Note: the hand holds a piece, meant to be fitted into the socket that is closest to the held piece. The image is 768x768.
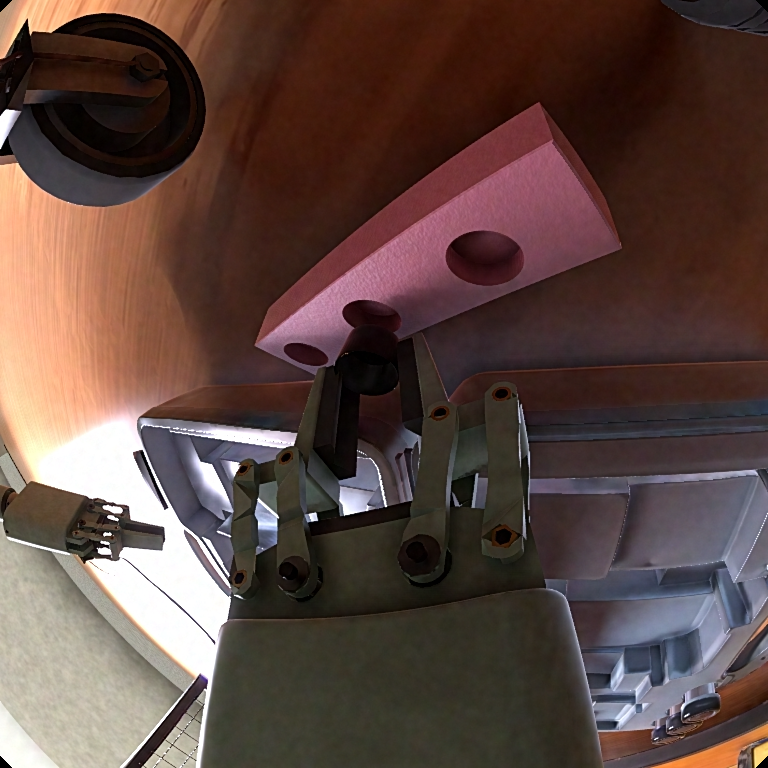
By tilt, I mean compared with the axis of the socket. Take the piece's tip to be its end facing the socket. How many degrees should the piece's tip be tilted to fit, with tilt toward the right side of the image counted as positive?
-1.9°

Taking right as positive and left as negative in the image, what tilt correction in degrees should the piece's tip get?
-1.9°

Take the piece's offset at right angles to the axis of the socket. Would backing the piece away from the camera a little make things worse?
Yes

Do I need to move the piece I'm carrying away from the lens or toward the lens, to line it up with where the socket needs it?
I need to move it toward the lens.

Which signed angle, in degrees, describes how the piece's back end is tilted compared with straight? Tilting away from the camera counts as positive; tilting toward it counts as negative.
-16.3°

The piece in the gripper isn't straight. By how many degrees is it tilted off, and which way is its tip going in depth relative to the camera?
16.3°, tip away from the camera

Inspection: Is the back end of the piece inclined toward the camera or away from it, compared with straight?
The back end is inclined 16.3° toward the camera.

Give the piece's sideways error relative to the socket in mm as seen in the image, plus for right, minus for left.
+3.8 mm
